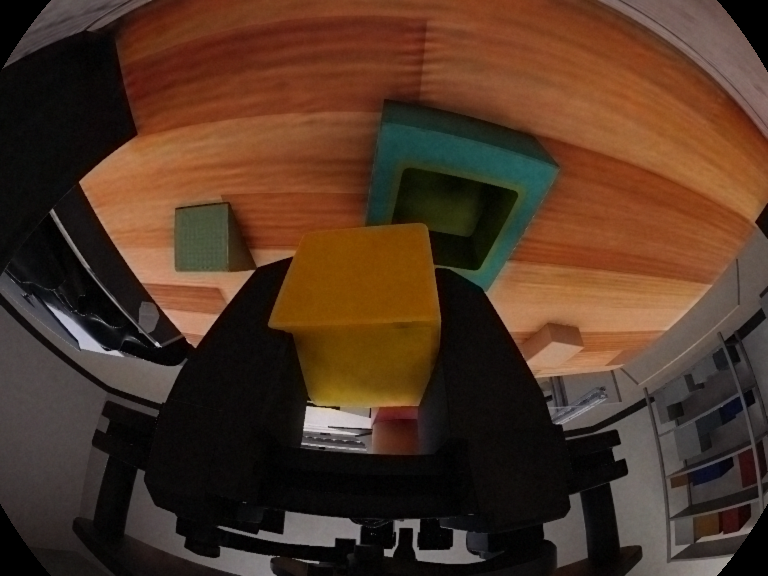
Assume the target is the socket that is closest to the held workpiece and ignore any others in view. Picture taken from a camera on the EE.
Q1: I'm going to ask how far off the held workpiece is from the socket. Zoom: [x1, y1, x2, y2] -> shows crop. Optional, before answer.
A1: [170, 110, 570, 510]
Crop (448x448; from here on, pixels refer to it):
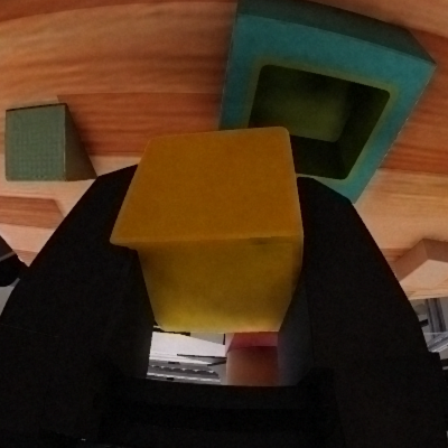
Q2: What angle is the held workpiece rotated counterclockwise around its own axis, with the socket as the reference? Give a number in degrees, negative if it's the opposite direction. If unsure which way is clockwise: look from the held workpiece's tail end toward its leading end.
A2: +16
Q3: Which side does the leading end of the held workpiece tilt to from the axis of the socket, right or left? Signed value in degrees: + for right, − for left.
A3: -1
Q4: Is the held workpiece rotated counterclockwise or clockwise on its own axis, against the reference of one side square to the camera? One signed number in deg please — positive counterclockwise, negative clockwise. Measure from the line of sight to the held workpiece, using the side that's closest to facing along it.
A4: +12
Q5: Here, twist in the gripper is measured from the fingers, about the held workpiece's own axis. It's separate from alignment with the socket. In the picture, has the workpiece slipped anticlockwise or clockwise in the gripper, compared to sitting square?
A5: anticlockwise
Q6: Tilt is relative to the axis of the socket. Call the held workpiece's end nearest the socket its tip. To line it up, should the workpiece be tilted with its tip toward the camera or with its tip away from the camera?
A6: Tilt it 8° with its tip toward the camera.
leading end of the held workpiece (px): x=225, y=185
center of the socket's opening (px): x=311, y=130
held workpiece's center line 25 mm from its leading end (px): x=216, y=277
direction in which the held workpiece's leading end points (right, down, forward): [0.03, -0.68, 0.73]
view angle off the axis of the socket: 40 degrees
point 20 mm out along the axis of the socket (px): x=320, y=187
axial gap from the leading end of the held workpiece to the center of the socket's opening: 19.0 mm
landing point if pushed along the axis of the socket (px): x=230, y=131
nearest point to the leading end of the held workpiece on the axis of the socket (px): x=320, y=184
